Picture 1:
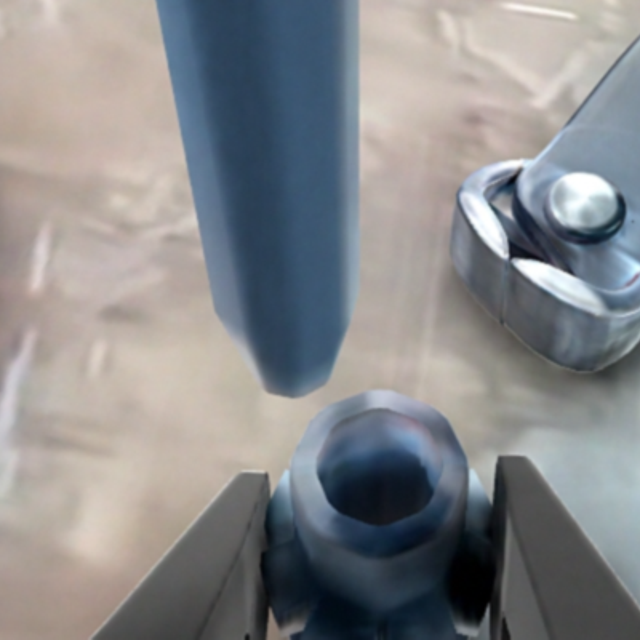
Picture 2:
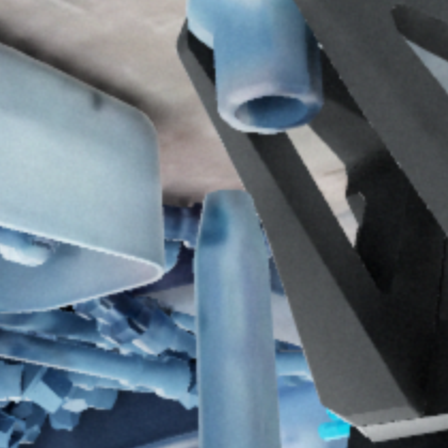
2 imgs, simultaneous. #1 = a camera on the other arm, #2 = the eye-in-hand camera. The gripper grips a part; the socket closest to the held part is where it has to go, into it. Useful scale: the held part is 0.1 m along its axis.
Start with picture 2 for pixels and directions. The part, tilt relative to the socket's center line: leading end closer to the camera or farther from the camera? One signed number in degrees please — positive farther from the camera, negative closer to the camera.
1
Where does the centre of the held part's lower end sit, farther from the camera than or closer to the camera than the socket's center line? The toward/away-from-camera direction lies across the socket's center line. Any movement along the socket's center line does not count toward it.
Farther
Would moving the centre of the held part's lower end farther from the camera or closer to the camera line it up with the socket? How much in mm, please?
Closer, 2.5 mm
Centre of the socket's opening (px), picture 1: (379, 465)
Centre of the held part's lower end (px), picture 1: (292, 359)
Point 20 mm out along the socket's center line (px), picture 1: (380, 339)
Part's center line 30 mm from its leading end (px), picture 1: (266, 85)
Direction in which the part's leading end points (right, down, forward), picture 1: [-0.02, 0.64, 0.77]
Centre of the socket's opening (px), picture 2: (271, 112)
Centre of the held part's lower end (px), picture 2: (227, 197)
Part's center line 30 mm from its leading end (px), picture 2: (238, 410)
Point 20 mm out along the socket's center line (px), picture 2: (281, 244)
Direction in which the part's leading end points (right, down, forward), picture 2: [-0.06, -0.94, 0.32]
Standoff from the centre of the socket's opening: 11.7 mm
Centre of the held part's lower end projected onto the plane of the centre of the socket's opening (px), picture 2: (223, 122)
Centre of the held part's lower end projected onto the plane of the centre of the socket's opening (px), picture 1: (300, 430)
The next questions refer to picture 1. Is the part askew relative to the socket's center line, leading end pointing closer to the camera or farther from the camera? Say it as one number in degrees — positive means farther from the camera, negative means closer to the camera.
-1
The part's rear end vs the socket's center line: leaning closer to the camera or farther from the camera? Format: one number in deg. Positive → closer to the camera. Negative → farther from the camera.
-1
